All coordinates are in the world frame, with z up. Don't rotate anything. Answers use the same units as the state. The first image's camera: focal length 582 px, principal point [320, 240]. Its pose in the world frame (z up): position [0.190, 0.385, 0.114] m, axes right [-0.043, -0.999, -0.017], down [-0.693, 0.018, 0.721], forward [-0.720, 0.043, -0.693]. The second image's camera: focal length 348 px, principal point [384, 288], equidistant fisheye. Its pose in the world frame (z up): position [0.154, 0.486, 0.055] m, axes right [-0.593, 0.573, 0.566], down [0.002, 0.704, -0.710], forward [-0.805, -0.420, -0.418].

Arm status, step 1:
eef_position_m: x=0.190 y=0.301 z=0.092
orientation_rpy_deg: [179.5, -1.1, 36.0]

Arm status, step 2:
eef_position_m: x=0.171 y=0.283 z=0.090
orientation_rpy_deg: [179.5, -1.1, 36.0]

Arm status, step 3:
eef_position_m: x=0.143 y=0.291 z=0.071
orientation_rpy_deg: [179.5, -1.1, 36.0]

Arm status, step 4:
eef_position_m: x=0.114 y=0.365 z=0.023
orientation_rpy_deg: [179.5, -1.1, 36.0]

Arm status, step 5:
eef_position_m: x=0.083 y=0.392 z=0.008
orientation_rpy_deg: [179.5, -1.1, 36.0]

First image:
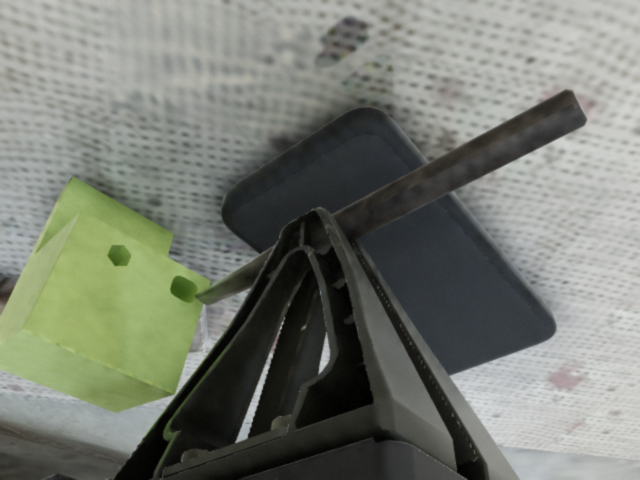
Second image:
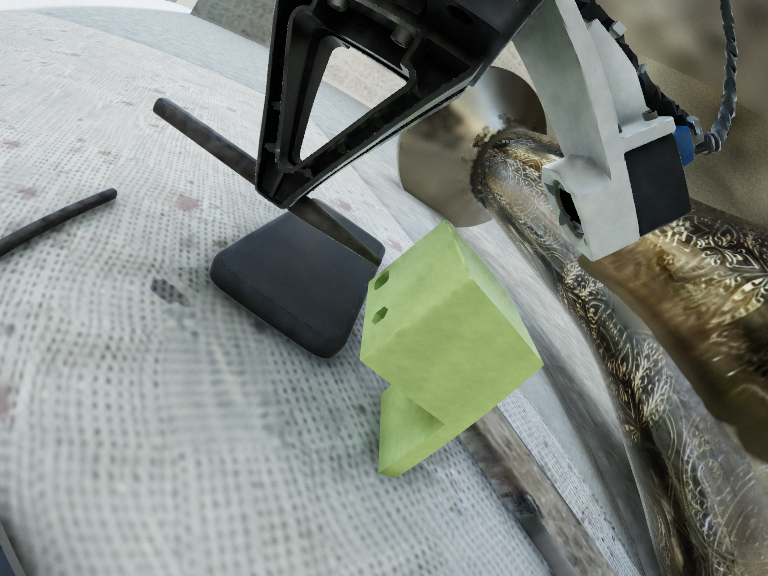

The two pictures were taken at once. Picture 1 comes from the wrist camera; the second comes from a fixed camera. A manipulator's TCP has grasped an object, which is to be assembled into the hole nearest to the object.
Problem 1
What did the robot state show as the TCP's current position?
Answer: x=0.083 y=0.392 z=0.008
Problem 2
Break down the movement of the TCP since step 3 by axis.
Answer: x=-0.060 y=0.101 z=-0.063
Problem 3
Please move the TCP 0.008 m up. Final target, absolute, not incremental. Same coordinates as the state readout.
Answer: x=0.083 y=0.392 z=0.016
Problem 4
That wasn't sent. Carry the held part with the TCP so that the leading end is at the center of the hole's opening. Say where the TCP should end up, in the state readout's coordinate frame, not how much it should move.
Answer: x=0.085 y=0.398 z=0.005
